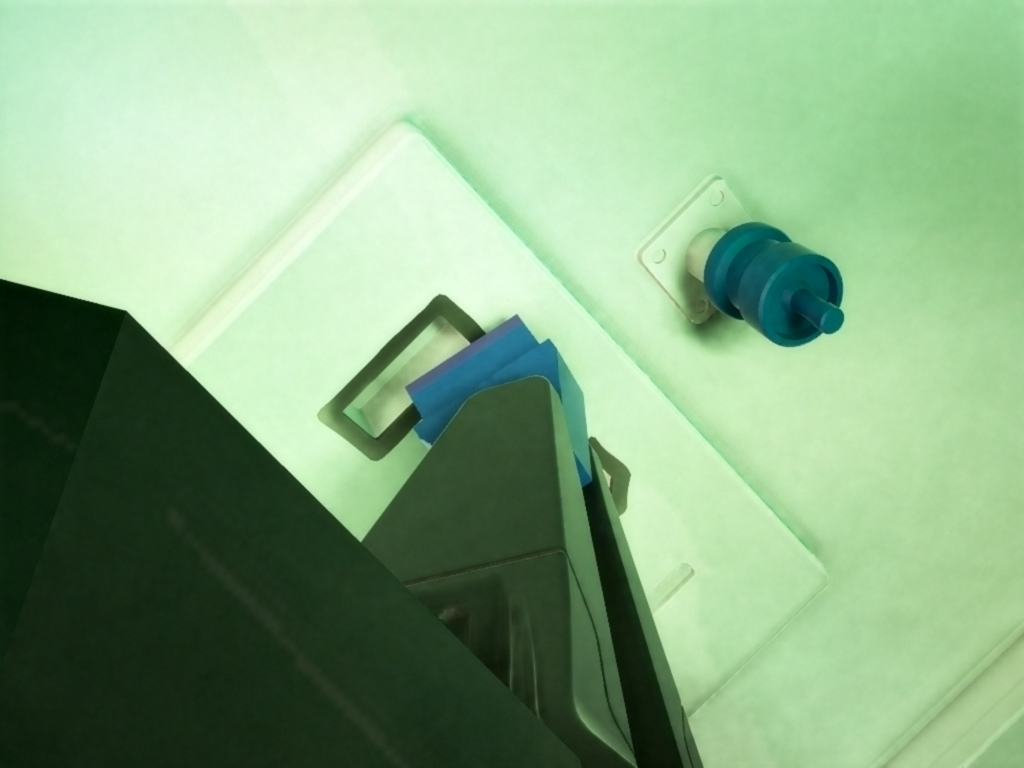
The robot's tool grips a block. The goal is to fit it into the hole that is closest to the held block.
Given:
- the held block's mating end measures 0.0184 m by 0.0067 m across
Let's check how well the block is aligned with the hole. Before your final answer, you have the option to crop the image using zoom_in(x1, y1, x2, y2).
zoom_in(290, 220, 660, 590)
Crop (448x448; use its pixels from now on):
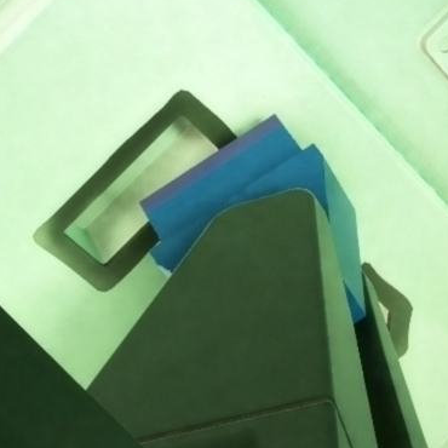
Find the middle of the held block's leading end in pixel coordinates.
(219, 175)
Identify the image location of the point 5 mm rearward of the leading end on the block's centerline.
(234, 200)
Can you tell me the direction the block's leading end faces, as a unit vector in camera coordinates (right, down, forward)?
[-0.36, -0.56, 0.74]
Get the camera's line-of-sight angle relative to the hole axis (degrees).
29°
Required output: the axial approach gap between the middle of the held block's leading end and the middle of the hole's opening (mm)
4 mm
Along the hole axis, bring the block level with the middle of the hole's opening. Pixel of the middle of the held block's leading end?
(209, 163)
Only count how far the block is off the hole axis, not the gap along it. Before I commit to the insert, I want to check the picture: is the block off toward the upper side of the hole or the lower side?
It's off toward the upper side in the picture.
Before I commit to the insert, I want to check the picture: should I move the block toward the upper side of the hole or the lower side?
Move it toward the lower side in the picture.
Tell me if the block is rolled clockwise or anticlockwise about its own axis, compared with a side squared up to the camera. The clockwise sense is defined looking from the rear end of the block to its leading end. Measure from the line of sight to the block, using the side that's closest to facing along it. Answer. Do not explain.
Anticlockwise
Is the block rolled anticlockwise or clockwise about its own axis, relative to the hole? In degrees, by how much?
Clockwise, 10°
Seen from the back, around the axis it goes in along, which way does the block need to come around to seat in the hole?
Counterclockwise
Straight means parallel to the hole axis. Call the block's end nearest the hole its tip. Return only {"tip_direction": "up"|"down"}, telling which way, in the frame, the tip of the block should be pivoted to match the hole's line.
{"tip_direction": "down"}
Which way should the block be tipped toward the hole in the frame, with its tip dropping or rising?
dropping
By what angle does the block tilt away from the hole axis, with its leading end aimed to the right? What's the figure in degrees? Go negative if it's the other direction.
-1
